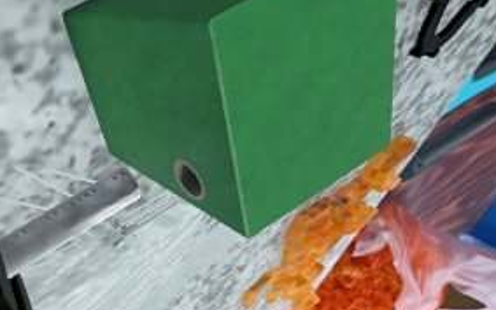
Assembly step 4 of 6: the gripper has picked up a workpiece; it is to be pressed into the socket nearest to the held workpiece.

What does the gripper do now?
Move the workpiece 6.5 mm down in the image and 6.1 mm farther from the camera. Then slide it straight in.

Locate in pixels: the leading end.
(129, 182)

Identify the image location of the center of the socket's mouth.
(188, 180)

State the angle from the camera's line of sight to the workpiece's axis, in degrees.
71°

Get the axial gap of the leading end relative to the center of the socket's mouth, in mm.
14.8 mm

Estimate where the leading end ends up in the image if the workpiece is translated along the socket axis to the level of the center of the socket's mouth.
(183, 150)

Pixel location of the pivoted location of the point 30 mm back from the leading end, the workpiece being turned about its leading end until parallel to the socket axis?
(10, 252)
